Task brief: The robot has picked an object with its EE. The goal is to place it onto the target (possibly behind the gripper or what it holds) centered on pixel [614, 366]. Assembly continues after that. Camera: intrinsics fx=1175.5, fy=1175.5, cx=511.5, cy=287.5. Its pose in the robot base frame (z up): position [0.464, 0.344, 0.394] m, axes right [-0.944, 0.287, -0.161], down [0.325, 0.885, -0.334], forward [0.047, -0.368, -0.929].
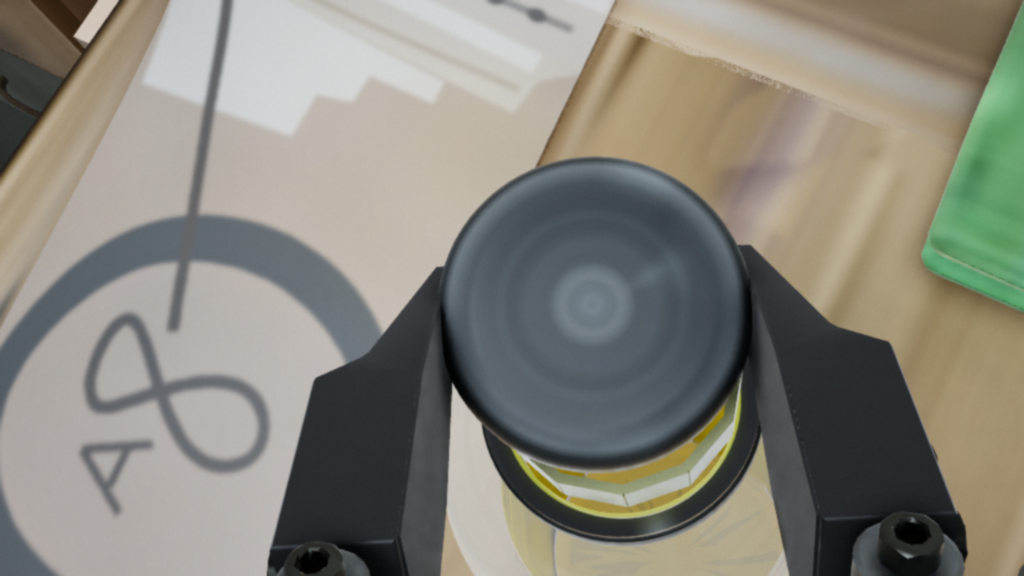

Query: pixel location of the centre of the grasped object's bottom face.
(594, 320)
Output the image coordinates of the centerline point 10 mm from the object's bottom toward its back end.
(592, 308)
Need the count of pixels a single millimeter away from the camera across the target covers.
7.0
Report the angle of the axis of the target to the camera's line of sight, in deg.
16°
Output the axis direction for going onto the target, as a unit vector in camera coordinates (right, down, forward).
[0.16, 0.33, 0.93]
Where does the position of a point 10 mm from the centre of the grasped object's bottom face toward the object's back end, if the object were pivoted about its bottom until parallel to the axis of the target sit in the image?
(587, 296)
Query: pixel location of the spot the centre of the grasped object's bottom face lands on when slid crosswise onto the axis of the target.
(611, 355)
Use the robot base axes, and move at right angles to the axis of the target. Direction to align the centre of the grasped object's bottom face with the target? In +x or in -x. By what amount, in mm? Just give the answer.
0 mm
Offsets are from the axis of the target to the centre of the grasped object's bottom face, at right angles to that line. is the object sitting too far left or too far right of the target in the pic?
too far left
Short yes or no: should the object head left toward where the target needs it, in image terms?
No
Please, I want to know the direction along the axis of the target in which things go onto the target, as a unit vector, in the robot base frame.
[0.00, 0.00, -1.00]
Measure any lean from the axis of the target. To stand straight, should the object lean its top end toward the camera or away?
away
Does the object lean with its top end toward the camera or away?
toward
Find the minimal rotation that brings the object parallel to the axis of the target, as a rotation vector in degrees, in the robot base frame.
[10, 1, 0]
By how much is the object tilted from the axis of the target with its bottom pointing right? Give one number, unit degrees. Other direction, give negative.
-1
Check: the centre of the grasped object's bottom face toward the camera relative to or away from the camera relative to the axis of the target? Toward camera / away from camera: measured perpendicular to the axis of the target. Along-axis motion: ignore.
Away
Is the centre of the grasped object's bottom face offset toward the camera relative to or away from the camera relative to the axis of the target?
Away
